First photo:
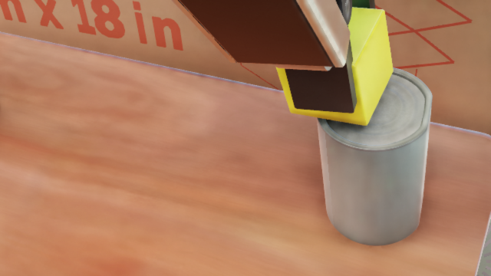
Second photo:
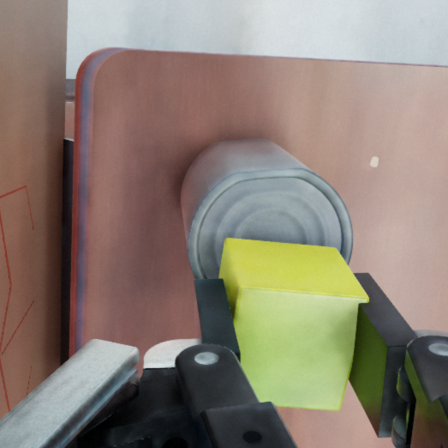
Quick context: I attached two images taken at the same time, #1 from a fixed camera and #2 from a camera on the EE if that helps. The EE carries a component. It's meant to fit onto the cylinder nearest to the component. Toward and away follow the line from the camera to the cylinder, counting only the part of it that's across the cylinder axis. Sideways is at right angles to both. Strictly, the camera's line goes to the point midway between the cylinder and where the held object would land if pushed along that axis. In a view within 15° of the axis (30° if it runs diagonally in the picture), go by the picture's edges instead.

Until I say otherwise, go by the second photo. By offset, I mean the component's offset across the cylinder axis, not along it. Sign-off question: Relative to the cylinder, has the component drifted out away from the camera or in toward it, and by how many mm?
Out away from the camera, 10.6 mm
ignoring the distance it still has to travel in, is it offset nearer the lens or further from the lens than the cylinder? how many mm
further from the lens, 10.6 mm
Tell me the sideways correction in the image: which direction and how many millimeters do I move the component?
Right, 5.8 mm
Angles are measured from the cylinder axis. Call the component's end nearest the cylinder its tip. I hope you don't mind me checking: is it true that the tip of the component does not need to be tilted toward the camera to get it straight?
Yes
